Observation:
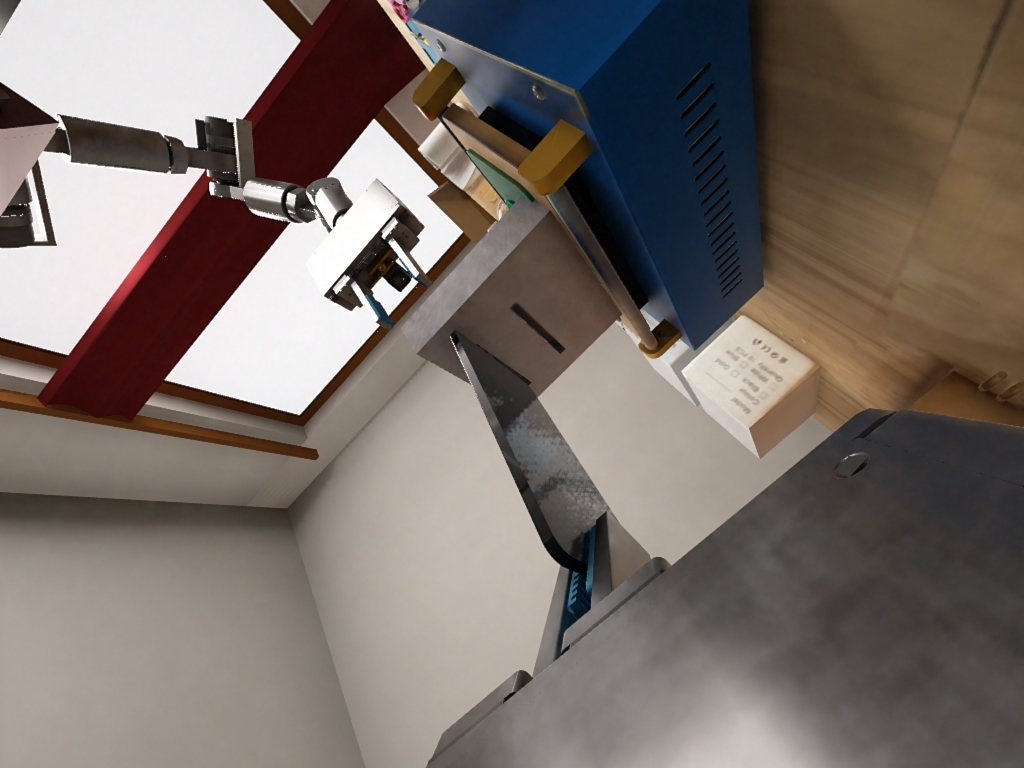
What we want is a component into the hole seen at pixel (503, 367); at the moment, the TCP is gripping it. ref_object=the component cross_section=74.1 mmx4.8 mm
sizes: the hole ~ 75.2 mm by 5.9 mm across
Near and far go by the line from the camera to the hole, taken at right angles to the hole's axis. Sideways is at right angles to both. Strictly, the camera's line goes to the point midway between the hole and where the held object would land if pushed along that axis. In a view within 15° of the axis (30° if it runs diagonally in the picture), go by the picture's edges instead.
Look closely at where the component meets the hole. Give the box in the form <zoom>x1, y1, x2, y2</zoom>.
<zoom>310, 210, 710, 610</zoom>
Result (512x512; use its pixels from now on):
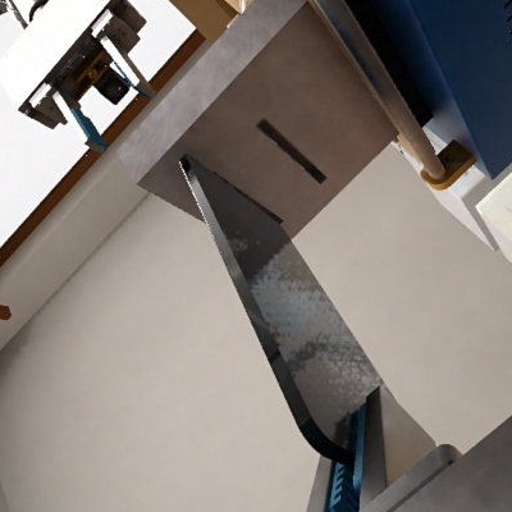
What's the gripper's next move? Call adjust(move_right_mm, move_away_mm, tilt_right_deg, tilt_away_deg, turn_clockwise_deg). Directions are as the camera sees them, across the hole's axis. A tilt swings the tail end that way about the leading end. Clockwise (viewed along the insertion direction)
adjust(3.8, 28.0, 4, 17, 1)
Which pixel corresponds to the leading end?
(232, 194)
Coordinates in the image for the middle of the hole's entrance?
(247, 201)
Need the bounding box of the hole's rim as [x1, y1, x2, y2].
[204, 170, 284, 227]
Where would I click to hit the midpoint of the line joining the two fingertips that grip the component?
(379, 438)
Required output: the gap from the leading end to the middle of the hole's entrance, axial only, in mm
12.8 mm
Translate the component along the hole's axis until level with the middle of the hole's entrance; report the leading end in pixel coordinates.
(221, 179)
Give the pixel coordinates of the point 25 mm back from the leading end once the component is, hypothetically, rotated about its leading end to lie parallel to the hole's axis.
(257, 225)
